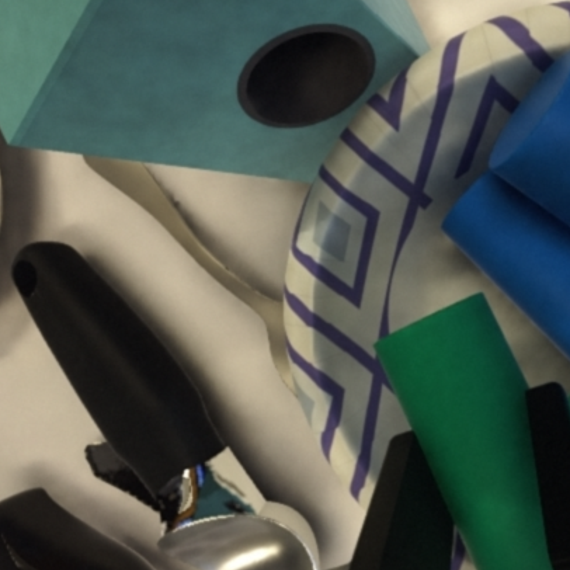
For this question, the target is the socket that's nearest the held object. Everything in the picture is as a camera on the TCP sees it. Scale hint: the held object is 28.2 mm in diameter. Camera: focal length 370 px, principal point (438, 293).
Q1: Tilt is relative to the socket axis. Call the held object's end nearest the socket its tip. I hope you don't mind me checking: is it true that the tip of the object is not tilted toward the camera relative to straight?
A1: Yes
